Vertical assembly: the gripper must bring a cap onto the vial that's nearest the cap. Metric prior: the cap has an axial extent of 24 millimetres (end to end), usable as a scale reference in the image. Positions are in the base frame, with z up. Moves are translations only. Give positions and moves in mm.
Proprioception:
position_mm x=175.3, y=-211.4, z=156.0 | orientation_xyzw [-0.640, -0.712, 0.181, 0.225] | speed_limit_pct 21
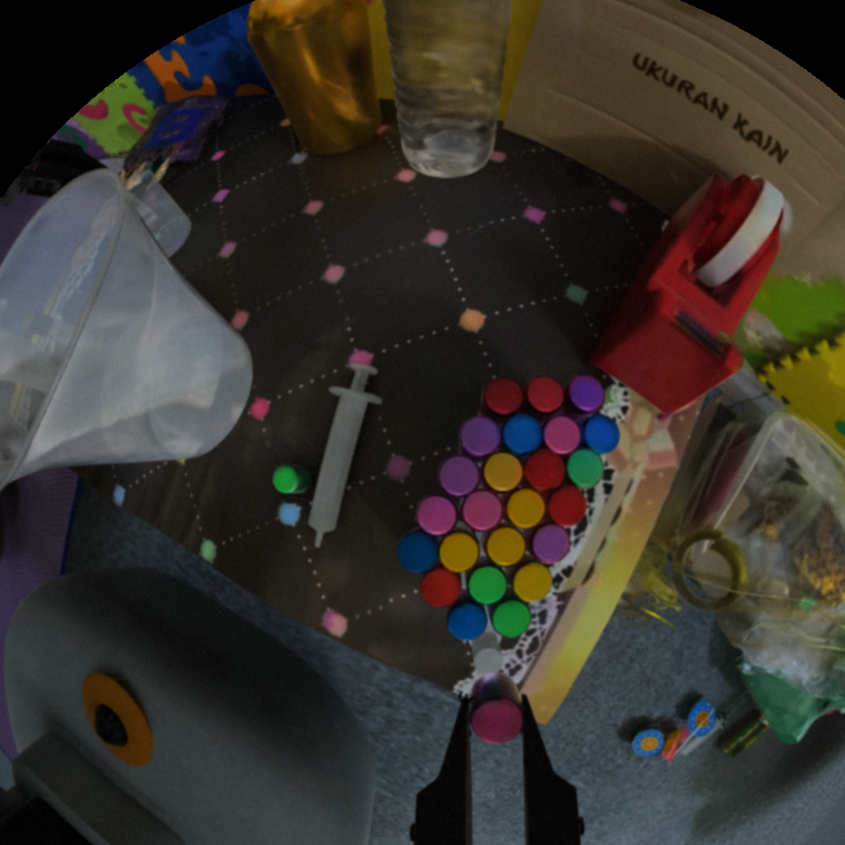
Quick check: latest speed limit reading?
21%
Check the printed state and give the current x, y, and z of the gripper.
x=175.3, y=-211.4, z=156.0
